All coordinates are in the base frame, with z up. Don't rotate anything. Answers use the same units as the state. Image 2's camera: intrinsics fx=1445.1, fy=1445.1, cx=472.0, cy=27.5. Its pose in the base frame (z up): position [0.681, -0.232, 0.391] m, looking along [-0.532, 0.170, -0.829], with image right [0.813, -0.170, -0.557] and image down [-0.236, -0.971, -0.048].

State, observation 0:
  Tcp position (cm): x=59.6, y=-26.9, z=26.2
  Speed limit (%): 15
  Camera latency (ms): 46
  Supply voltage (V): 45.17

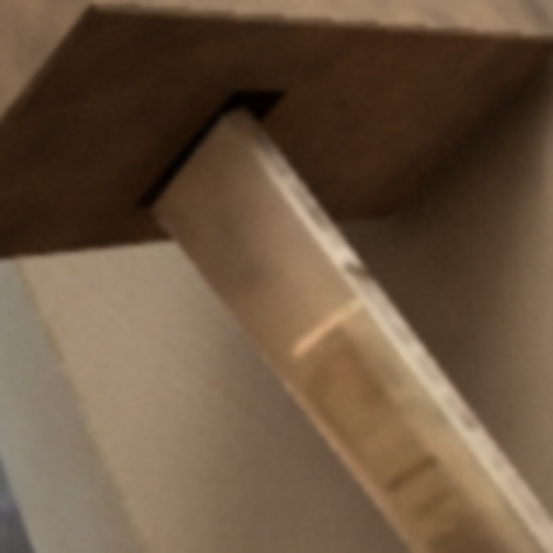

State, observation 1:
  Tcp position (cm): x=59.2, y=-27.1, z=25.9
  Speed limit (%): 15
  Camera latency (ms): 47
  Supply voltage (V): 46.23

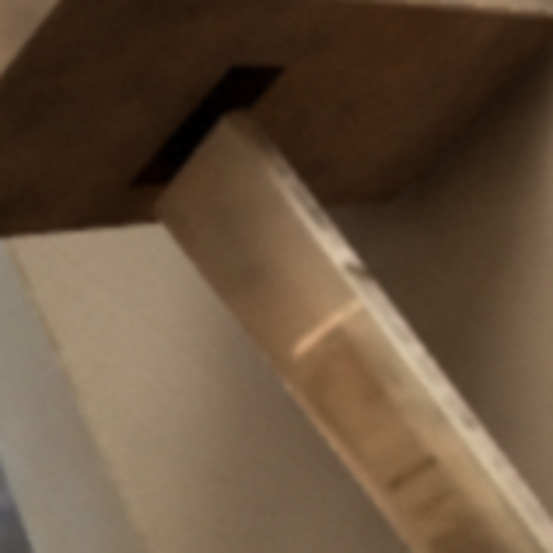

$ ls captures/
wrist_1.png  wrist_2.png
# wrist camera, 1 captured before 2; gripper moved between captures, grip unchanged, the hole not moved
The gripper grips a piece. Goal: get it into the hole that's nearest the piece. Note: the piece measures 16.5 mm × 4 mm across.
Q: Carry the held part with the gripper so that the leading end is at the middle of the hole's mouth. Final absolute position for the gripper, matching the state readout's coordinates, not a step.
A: x=59.3, y=-26.8, z=25.7

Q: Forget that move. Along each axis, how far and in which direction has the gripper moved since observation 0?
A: x=-0.4, y=-0.2, z=-0.3

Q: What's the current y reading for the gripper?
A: -27.1

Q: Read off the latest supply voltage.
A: 46.23 V
